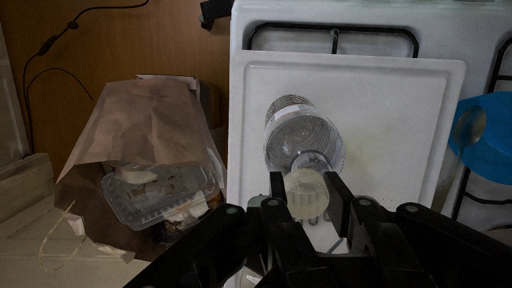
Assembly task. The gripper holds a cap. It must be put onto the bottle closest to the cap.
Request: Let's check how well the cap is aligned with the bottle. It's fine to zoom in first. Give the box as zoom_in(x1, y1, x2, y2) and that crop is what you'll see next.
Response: zoom_in(250, 110, 370, 230)
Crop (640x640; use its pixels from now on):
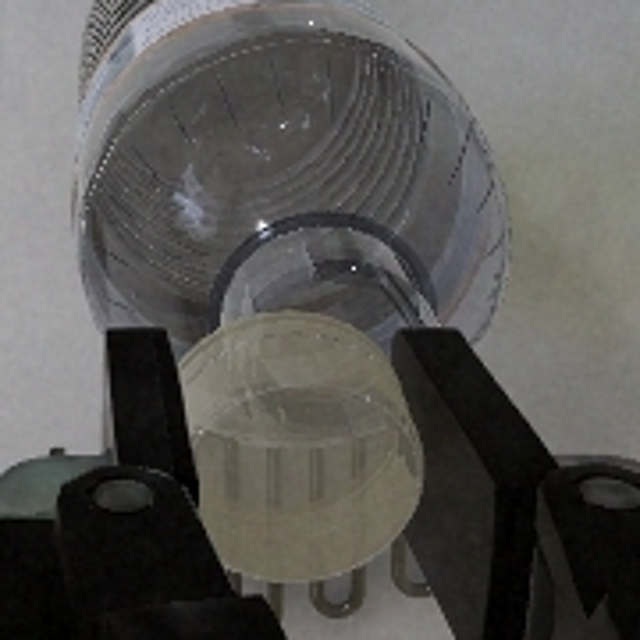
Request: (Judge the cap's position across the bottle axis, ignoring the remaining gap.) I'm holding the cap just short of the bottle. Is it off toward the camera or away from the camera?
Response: It's off away from the camera.
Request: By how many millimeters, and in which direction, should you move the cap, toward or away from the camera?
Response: 1.9 mm toward the camera
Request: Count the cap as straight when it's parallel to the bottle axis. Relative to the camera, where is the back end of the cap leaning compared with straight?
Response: Away from the camera
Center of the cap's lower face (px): (280, 417)
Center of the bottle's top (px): (334, 356)
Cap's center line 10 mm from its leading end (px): (294, 469)
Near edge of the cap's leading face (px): (246, 316)
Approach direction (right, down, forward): [0.05, -0.28, 0.96]
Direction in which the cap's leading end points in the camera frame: [0.00, -0.41, 0.91]
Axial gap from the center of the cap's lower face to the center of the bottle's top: 7.5 mm
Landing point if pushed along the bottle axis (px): (272, 389)
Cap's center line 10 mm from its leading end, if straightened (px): (290, 457)
